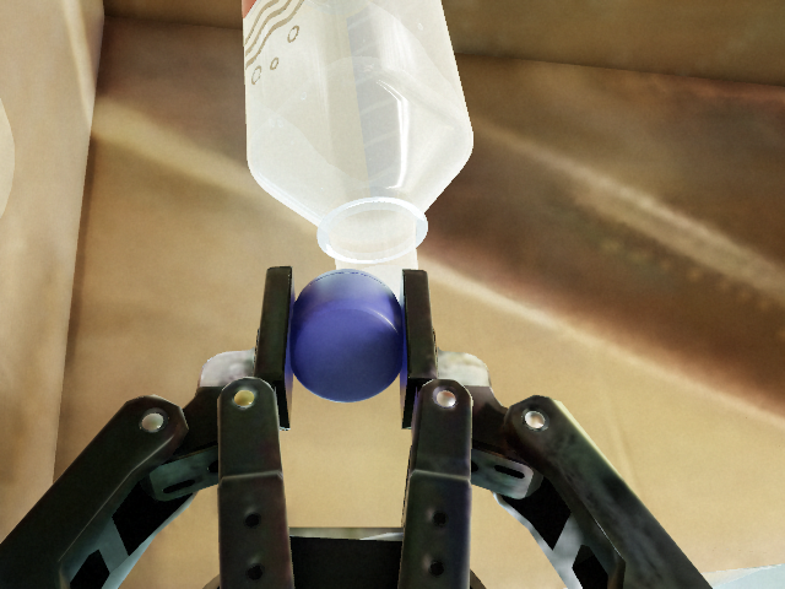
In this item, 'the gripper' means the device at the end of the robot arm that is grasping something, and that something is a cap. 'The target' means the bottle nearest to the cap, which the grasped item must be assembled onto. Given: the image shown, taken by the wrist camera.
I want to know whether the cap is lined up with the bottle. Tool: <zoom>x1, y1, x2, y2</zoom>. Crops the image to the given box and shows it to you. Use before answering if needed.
<zoom>210, 160, 520, 470</zoom>
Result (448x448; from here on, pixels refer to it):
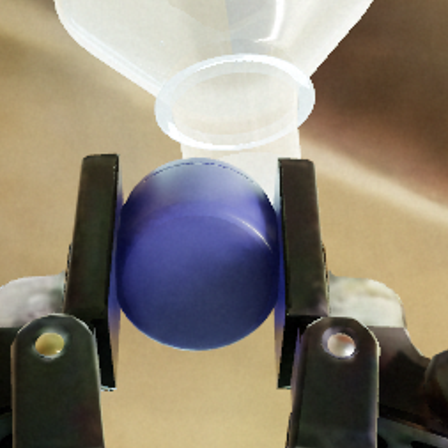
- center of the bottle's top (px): [245, 183]
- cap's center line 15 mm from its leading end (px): [198, 264]
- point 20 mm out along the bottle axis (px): [258, 274]
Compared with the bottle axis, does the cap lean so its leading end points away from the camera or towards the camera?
away
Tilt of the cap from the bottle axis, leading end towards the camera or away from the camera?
away
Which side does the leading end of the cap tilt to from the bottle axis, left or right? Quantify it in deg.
2° right
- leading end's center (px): [198, 227]
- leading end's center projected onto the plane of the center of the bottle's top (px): [192, 176]
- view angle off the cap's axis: 25°
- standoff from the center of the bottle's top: 11 mm
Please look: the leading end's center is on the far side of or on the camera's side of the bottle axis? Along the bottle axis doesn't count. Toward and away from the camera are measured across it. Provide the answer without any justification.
camera's side
